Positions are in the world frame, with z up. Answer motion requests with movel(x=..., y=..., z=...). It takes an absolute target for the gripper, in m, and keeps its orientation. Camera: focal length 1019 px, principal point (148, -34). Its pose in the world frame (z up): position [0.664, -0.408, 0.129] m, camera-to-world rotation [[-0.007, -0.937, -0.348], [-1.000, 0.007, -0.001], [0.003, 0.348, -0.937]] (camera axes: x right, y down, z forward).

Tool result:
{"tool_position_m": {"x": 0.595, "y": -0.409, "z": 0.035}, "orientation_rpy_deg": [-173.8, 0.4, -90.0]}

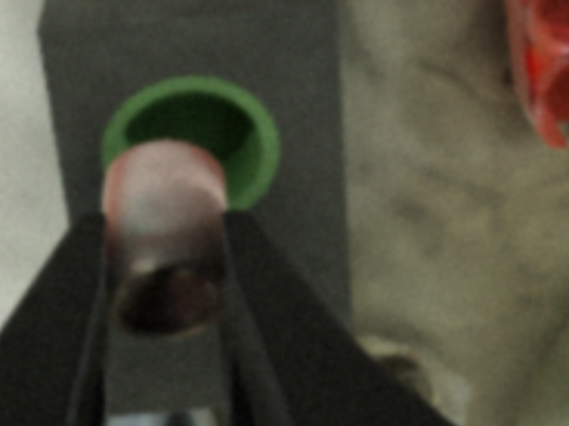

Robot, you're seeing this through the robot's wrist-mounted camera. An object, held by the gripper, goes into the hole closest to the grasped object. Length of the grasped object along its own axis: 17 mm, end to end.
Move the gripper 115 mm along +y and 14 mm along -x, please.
movel(x=0.581, y=-0.294, z=0.035)
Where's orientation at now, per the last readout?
[-173.8, 0.4, -90.0]
